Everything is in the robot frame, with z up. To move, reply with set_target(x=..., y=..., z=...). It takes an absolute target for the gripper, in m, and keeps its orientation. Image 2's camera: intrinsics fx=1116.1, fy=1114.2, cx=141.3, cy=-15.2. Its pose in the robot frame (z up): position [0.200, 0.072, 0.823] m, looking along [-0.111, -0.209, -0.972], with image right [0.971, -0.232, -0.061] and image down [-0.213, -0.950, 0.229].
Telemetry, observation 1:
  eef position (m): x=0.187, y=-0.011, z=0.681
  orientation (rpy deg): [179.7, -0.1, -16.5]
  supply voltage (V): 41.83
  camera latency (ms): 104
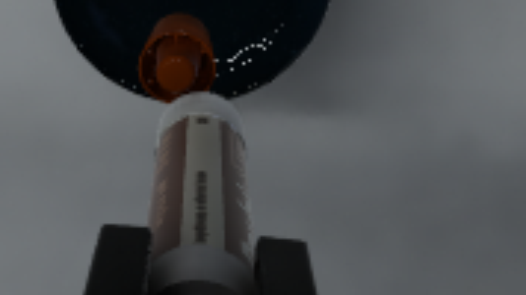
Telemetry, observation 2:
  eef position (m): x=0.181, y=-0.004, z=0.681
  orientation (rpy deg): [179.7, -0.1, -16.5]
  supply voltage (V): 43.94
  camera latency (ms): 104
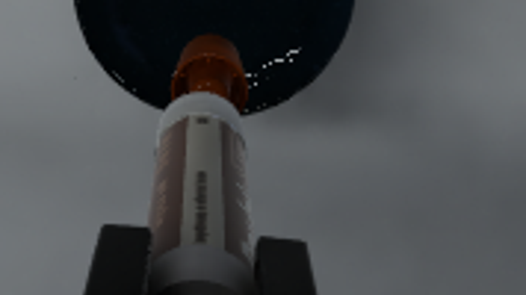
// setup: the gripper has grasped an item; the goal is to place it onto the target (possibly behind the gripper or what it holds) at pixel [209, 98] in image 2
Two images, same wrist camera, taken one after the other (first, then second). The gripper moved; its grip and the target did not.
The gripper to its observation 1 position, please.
set_target(x=0.187, y=-0.011, z=0.681)
